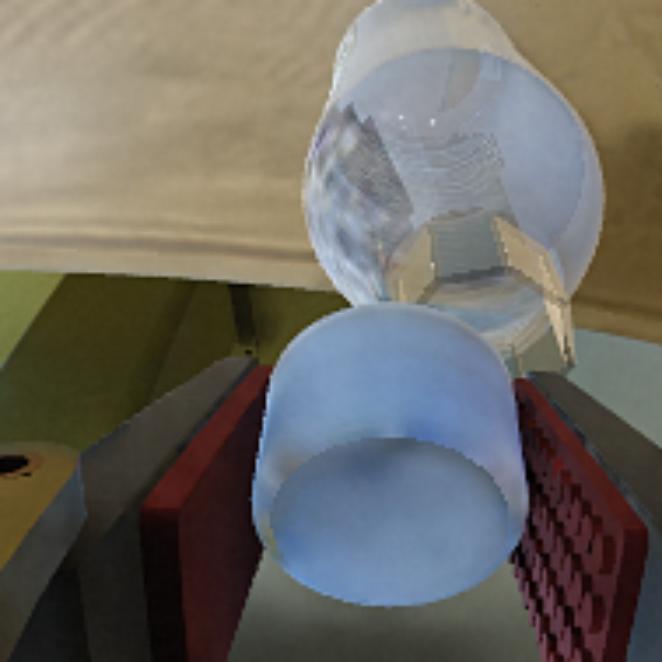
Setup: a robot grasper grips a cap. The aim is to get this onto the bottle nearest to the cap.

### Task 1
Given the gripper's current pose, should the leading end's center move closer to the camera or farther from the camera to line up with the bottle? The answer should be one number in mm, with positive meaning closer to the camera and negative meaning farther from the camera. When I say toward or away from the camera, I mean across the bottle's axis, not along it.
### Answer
1

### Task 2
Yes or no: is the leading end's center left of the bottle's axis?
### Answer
Yes

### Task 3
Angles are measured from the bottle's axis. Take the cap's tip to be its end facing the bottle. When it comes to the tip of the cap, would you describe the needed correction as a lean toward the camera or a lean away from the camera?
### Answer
Away

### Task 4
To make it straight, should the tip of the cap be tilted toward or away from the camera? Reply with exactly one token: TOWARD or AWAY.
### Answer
AWAY

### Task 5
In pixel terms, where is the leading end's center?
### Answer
[390, 403]

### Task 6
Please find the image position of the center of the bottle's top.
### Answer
[486, 349]

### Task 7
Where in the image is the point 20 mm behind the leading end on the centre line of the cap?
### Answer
[389, 512]

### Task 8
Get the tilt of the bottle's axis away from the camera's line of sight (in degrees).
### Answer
31°

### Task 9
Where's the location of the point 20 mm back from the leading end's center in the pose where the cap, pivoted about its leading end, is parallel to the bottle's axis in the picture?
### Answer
[390, 505]

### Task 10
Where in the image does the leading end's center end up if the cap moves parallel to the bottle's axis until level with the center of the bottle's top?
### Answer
[390, 362]
